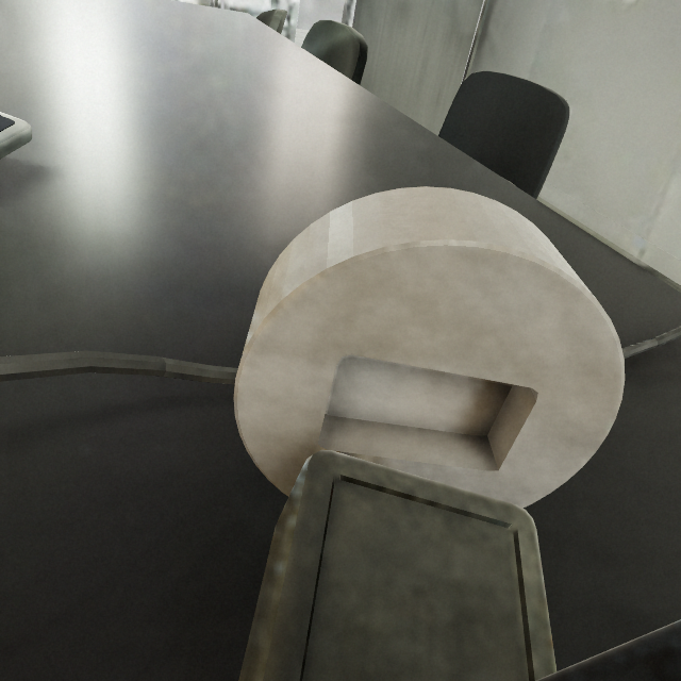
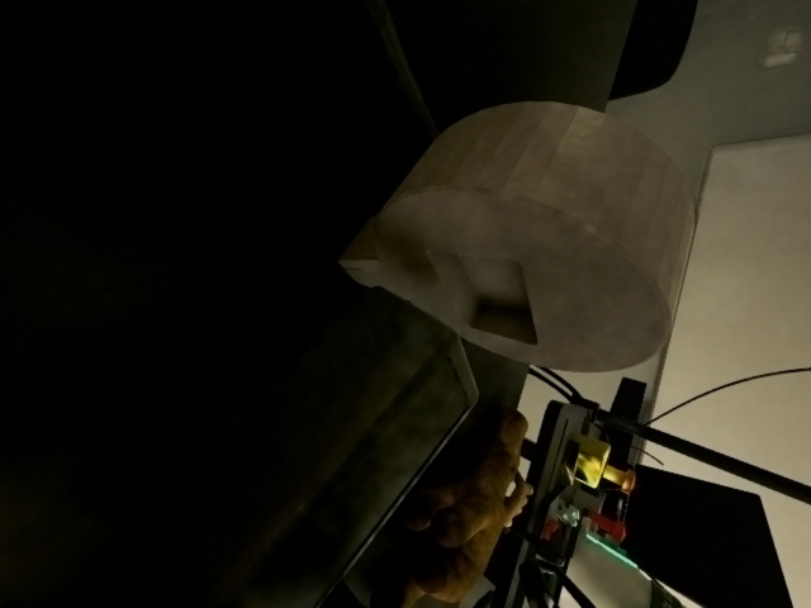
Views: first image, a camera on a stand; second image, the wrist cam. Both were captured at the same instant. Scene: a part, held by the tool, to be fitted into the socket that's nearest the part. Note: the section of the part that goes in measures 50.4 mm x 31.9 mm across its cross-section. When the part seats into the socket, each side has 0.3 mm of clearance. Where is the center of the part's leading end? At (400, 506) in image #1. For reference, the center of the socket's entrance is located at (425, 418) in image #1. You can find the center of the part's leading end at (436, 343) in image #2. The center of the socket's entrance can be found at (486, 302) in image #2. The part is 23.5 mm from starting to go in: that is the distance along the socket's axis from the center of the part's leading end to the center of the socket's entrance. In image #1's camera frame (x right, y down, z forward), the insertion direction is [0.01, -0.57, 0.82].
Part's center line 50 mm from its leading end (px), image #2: (325, 474)
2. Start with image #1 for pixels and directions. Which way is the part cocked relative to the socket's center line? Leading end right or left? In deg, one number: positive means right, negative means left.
8
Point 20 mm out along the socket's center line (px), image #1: (436, 480)
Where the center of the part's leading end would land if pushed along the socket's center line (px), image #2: (466, 288)
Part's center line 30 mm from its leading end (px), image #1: (394, 657)
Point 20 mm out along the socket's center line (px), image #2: (463, 349)
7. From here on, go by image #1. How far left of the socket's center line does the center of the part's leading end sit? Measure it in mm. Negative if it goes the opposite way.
8.6
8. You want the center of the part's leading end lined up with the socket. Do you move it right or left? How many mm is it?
Right, 8.6 mm
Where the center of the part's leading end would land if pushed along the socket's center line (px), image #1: (393, 431)
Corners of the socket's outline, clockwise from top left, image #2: (423, 250), (519, 259), (542, 347), (468, 326)
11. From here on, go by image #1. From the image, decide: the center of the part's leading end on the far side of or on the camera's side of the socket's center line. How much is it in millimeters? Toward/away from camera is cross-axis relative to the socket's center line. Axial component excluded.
Far side, 3.0 mm
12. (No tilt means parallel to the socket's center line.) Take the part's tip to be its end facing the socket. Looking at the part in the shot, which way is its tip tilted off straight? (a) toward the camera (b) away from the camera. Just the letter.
a
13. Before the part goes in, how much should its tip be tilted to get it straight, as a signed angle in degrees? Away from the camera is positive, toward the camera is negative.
+8°
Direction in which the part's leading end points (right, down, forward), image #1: [0.13, -0.68, 0.72]
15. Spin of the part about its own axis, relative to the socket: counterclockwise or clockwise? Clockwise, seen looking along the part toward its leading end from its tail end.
Clockwise
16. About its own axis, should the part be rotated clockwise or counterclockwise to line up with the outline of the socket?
Counterclockwise
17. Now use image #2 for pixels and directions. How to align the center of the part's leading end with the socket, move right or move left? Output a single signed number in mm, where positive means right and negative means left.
8.7
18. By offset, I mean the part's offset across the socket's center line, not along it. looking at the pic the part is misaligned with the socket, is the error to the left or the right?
to the left
